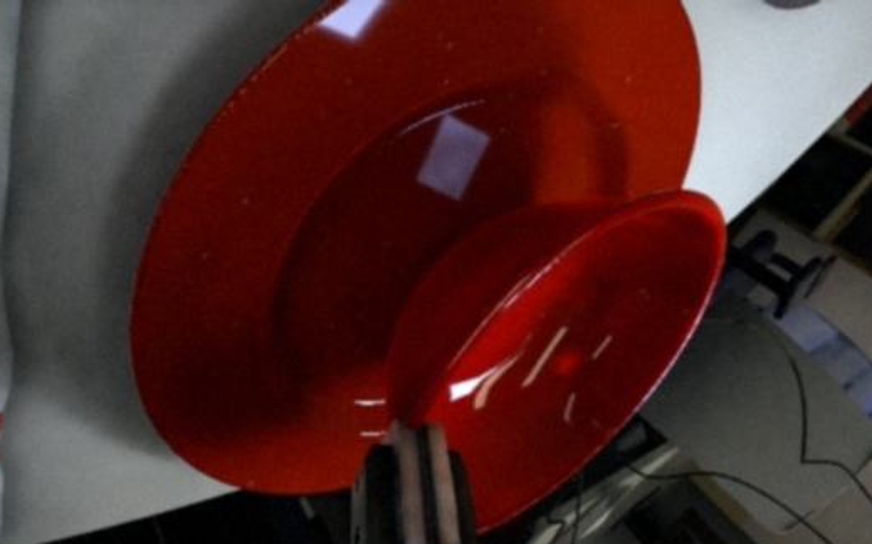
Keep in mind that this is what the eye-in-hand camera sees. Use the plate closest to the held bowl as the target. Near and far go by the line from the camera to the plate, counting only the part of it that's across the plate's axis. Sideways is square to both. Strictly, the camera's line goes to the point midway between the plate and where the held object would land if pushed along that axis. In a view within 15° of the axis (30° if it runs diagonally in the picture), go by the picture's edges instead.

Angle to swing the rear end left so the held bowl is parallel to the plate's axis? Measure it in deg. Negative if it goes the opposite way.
4

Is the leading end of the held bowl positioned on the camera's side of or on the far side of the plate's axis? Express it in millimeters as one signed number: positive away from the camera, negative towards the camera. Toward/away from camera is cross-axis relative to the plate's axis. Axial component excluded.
2.4

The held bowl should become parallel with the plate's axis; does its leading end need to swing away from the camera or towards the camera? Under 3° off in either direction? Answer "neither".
towards
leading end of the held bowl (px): [489, 313]
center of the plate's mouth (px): [480, 305]
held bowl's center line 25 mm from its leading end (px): [526, 347]
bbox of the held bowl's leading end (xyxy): [392, 210, 570, 397]
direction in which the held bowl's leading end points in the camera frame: [-0.61, -0.59, 0.53]
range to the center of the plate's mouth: 21.5 cm
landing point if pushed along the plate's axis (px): [483, 306]
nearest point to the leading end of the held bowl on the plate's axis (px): [487, 312]
